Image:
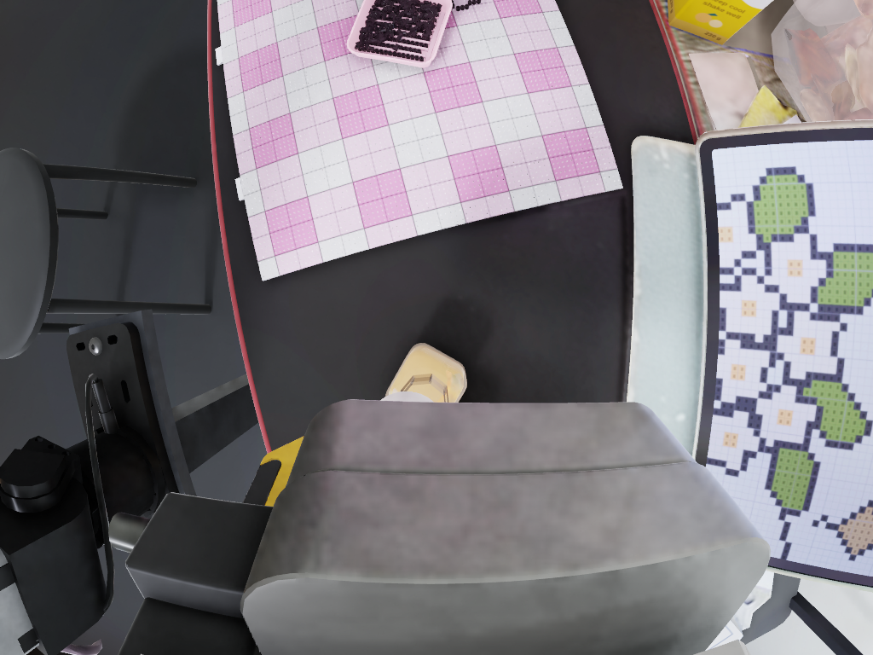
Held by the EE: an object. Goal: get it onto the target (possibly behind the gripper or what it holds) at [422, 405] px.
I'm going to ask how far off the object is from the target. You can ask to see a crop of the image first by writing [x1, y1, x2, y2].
[330, 350, 500, 520]
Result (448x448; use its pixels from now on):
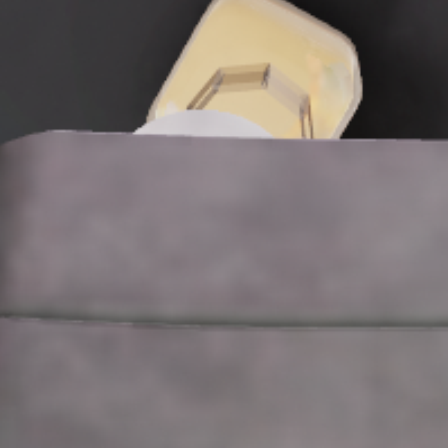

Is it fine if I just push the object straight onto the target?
No. Swing the object's tail end 8° left and 5° away from the camera, pivoting on its leading end. Shift the object 3.9 mm right. Then guide it straight on.
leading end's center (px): (200, 210)
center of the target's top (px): (245, 146)
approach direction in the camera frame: [0.04, -0.10, 0.99]
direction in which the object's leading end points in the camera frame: [-0.12, -0.06, 0.99]
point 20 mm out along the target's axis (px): (236, 182)
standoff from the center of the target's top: 36.4 mm
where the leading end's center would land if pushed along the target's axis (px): (223, 139)
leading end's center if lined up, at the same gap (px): (228, 218)
